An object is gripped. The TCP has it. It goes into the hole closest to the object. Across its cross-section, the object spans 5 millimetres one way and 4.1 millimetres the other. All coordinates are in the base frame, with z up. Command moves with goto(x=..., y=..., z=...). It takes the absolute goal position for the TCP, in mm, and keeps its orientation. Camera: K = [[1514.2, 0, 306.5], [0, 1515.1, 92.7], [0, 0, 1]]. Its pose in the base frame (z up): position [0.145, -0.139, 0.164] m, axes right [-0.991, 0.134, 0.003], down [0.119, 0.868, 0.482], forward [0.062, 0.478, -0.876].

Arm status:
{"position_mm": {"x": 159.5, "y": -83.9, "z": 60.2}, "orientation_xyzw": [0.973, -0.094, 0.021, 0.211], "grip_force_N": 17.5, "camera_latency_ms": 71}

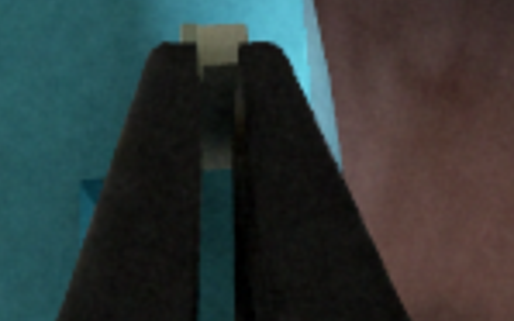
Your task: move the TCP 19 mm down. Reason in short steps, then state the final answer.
Now at {"x": 159.5, "y": -83.9, "z": 60.2}
Move by {"x": 0.0, "y": 0.0, "z": -19.0}
x: 159.5 + 0.0 = 159.5
y: -83.9 + 0.0 = -83.9
z: 60.2 - 19.0 = 41.2
Answer: goto(x=159.5, y=-83.9, z=41.2)
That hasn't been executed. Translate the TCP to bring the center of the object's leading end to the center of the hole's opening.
goto(x=169.1, y=-73.3, z=51.7)
